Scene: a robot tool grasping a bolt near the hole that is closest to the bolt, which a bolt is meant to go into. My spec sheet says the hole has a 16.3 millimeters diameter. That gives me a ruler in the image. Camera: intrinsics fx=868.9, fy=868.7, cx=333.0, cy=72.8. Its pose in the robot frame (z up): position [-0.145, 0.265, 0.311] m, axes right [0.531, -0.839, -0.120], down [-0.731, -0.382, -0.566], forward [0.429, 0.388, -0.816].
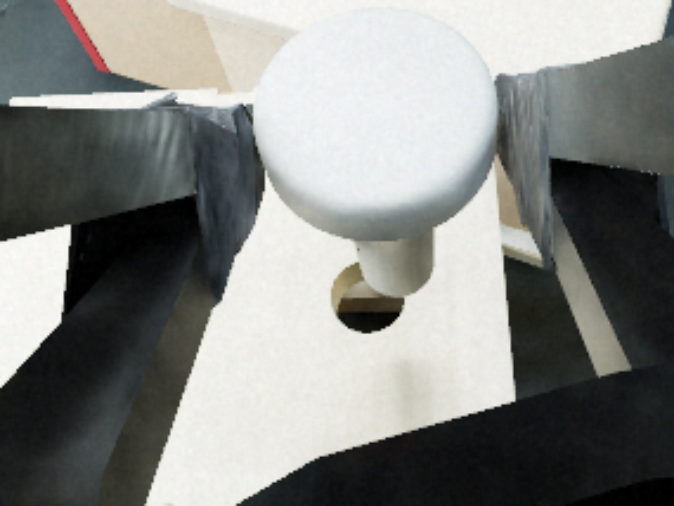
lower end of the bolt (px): [397, 262]
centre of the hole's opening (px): [367, 295]
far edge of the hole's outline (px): [361, 260]
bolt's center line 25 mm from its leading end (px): [388, 201]
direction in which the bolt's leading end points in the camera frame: [0.12, 0.58, 0.81]
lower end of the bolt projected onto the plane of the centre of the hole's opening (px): [405, 314]
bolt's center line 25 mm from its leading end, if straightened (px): [388, 203]
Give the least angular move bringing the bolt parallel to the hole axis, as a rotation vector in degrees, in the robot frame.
[1, -1, 0]
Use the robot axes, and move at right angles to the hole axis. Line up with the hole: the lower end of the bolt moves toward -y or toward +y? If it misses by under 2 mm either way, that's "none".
+y
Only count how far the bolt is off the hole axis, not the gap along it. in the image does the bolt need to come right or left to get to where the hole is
left
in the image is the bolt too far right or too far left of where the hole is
too far right
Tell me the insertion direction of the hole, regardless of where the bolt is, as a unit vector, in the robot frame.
[0.00, 0.00, -1.00]
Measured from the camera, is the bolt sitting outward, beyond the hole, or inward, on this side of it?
Inward
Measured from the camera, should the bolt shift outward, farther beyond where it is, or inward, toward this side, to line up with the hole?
Outward
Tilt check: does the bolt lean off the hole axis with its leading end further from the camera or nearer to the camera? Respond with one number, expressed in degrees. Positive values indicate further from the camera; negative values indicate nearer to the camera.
-1
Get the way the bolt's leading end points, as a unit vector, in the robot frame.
[-0.01, -0.01, -1.00]
